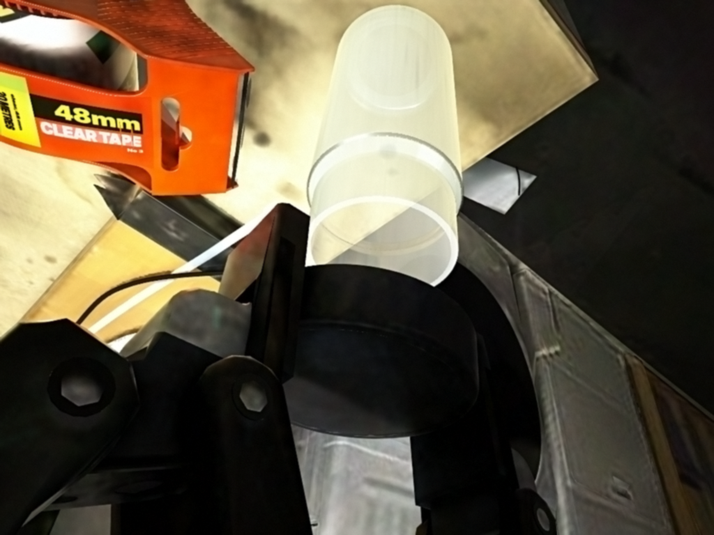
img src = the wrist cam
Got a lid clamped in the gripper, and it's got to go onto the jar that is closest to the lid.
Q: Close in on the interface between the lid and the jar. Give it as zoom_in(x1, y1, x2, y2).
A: zoom_in(100, 60, 530, 490)
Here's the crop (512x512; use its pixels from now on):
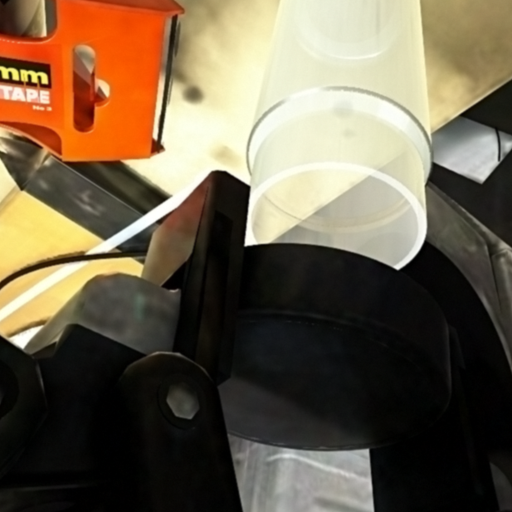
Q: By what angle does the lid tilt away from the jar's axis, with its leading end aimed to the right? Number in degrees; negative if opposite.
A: 1
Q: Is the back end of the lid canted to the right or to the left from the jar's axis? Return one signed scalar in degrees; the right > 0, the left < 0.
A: -1
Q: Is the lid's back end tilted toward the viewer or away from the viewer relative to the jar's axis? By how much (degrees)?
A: 0°
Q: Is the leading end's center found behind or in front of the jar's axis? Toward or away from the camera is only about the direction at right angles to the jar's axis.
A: in front
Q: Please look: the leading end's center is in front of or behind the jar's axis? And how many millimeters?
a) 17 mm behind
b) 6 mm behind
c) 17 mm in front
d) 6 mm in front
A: d
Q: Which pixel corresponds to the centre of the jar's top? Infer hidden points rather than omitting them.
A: (333, 230)
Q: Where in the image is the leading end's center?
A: (304, 333)
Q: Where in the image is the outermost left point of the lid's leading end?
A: (166, 318)
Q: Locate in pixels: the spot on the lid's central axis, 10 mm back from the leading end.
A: (298, 383)
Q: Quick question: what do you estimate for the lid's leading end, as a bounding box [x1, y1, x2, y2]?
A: [166, 241, 448, 397]
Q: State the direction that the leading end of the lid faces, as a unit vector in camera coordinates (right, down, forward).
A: [0.10, -0.76, 0.64]
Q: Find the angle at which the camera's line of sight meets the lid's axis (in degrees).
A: 58
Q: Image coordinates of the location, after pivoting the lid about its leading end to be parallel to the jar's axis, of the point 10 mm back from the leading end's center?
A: (299, 383)
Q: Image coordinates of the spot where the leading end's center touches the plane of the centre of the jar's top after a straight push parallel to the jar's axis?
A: (316, 209)
